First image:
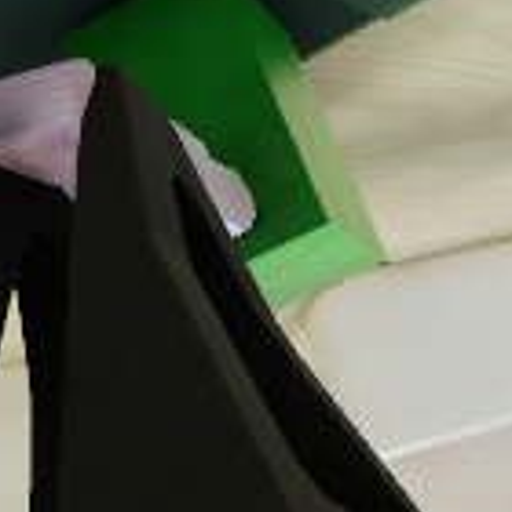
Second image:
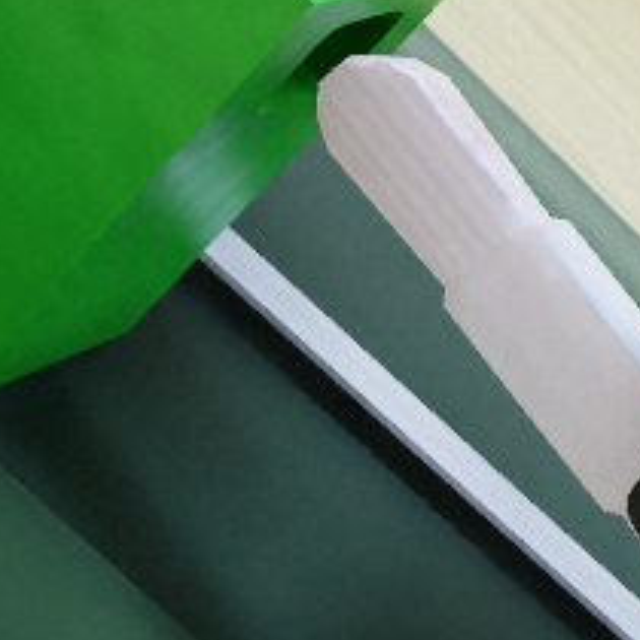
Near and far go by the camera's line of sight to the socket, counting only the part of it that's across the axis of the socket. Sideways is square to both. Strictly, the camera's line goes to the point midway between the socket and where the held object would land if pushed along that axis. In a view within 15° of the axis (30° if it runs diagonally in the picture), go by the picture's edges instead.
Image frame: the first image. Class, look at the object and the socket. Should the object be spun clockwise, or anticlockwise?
anticlockwise
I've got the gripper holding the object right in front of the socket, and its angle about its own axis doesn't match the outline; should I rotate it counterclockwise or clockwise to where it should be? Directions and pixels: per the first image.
Rotate it 13° counterclockwise.
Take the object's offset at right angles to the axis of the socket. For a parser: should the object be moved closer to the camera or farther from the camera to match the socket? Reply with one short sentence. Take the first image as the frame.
It should be moved farther from the camera.
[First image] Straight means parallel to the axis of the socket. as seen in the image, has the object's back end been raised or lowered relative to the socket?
it's been raised.
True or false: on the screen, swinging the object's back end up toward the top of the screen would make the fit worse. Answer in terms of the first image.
True
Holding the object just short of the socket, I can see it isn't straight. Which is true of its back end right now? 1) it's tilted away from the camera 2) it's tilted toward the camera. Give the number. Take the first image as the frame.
1
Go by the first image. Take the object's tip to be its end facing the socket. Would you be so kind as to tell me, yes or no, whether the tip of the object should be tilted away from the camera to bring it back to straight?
Yes
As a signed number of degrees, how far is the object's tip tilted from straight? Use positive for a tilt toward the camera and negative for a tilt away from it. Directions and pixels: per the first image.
+2°
